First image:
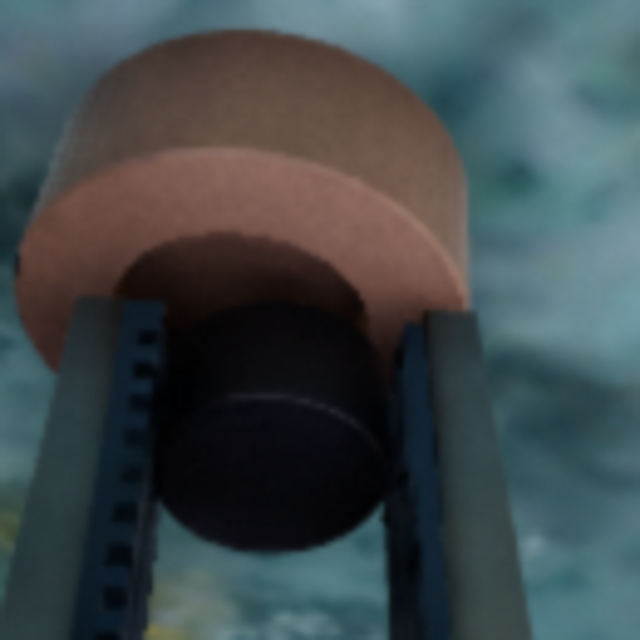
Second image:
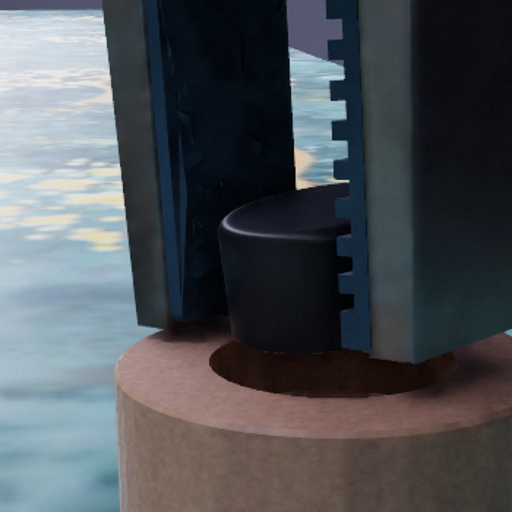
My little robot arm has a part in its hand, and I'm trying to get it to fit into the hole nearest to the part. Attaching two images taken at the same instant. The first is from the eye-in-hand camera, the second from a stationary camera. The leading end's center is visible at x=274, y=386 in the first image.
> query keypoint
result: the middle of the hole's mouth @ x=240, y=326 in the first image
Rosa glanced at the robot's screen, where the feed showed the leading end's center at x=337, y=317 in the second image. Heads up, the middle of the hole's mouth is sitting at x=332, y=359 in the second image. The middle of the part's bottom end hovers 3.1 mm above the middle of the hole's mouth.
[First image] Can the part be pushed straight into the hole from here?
Not yet. Swing the part's tail end 4° left and 8° farther from the camera, pivoting on its leading end. Shift the part 4.7 mm left and 5.8 mm closer to the camera. Then push it straight in.
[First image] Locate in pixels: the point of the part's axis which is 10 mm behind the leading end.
x=272, y=452
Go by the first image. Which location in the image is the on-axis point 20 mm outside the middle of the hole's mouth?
x=215, y=478
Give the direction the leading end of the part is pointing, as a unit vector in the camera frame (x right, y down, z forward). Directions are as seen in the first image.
[-0.03, -0.57, 0.82]
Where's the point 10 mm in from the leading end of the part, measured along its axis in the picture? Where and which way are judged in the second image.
x=325, y=238
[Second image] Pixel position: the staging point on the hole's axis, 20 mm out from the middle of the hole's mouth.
x=334, y=188
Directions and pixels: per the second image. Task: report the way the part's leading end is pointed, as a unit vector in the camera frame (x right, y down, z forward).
[0.15, 0.92, 0.37]
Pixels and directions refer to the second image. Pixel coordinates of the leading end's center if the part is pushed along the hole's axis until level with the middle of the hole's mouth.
x=336, y=342
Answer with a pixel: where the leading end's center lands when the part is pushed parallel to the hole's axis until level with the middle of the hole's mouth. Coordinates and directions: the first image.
x=277, y=364
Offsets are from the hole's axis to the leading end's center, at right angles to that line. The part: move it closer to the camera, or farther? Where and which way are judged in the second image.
Closer
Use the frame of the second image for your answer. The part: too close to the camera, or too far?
Too far
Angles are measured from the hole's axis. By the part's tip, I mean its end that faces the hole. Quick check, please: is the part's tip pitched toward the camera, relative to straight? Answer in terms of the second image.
No
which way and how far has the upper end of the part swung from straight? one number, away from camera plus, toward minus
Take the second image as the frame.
-3°
